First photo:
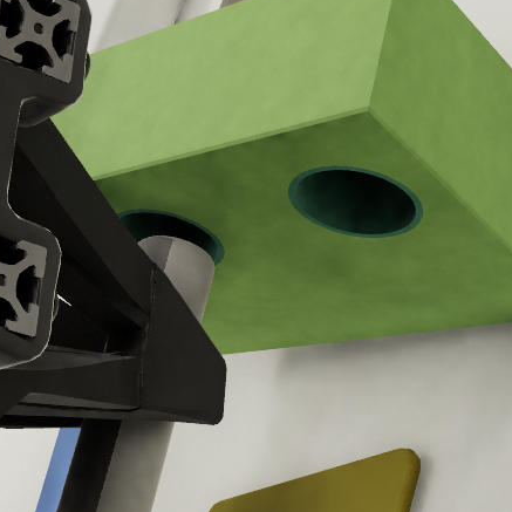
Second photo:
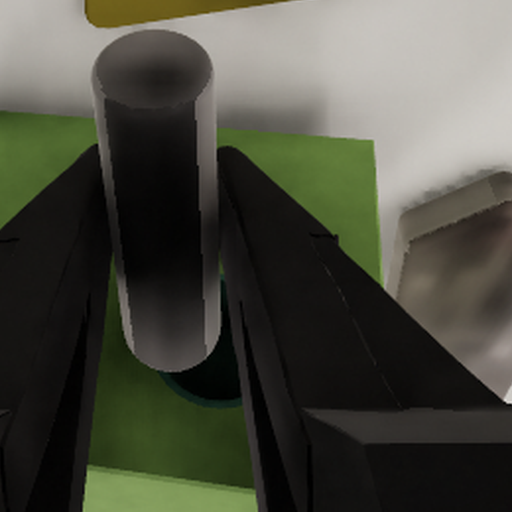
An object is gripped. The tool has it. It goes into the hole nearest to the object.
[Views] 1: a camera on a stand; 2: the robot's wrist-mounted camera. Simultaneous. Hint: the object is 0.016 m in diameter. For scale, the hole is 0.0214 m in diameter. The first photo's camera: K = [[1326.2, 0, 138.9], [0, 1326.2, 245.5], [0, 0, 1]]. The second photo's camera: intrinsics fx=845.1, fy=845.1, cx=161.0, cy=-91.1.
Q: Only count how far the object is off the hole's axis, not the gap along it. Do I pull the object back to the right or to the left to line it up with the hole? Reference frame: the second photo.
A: right

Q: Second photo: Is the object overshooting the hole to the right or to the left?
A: left

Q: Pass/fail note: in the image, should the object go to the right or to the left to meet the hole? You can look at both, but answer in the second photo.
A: To the right

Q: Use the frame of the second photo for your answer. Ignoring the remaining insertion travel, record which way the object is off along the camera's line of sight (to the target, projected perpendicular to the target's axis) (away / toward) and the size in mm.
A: Toward, 2 mm

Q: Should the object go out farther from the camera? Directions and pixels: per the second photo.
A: Yes
